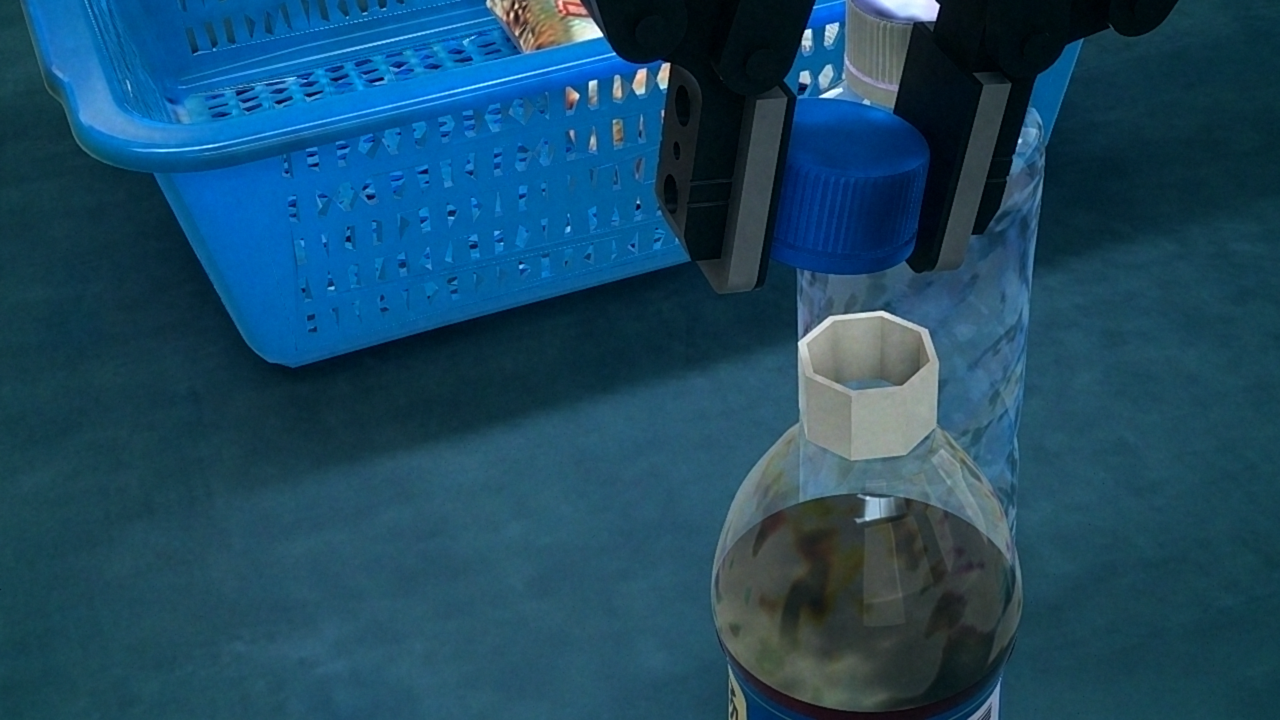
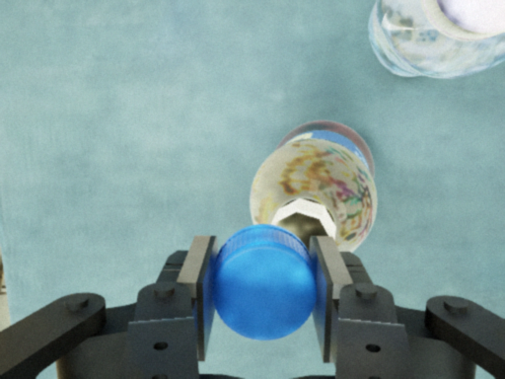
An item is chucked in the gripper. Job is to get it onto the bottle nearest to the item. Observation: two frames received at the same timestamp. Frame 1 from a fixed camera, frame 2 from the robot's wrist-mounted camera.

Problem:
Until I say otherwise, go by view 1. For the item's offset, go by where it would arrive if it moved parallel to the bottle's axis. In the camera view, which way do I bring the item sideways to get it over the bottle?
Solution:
To the right
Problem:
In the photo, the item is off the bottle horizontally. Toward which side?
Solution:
The left side
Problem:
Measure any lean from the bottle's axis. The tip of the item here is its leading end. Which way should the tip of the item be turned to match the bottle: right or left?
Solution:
Right
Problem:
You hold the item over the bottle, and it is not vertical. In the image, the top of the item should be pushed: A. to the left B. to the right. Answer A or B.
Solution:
A
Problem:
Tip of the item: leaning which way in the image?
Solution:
Left
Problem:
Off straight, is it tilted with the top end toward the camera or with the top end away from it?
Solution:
Top away
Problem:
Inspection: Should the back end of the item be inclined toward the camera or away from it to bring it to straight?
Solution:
The back end should be inclined 6° toward the camera.
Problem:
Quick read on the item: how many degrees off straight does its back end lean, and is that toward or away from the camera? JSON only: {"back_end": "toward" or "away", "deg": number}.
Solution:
{"back_end": "away", "deg": 6}
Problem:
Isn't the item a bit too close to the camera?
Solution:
Yes
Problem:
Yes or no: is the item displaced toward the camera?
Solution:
Yes
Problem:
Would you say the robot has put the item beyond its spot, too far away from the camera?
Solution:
No
